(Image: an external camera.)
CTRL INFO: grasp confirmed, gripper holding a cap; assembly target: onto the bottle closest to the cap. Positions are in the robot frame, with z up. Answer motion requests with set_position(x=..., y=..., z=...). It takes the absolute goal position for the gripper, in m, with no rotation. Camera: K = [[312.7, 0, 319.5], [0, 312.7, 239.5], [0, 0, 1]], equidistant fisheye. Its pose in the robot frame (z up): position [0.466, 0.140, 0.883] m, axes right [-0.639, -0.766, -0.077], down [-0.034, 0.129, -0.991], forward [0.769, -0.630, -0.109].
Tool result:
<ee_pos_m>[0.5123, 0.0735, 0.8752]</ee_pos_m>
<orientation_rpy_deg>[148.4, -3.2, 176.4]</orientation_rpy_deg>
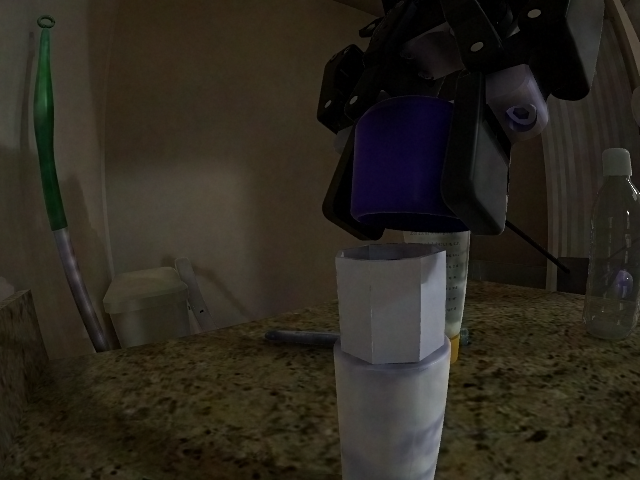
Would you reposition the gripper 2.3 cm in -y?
set_position(x=0.5123, y=0.0505, z=0.8752)
